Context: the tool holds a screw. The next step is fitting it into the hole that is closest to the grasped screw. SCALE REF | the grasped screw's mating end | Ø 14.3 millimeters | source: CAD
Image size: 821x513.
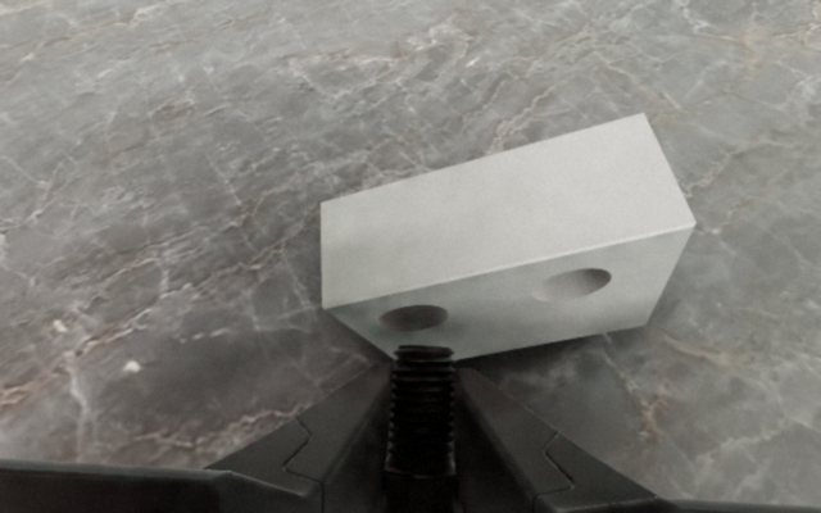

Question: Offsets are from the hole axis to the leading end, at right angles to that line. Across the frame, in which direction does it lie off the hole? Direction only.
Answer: right

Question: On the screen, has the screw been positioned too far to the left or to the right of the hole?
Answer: It has been positioned too far to the right.

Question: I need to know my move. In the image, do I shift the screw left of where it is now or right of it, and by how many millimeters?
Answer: Left of it, 2 mm

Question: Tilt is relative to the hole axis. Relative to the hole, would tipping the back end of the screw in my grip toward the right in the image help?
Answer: Yes

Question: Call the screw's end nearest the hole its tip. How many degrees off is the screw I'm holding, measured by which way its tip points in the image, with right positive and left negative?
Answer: 10°

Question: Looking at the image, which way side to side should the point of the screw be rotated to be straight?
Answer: Left

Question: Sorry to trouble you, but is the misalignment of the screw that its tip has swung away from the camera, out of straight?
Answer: No

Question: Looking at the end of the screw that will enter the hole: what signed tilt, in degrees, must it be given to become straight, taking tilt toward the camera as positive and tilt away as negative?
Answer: -13°

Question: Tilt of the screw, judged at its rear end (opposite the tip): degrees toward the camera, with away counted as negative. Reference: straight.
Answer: -13°

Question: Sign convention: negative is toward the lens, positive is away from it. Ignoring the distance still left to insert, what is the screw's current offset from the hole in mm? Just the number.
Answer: 5
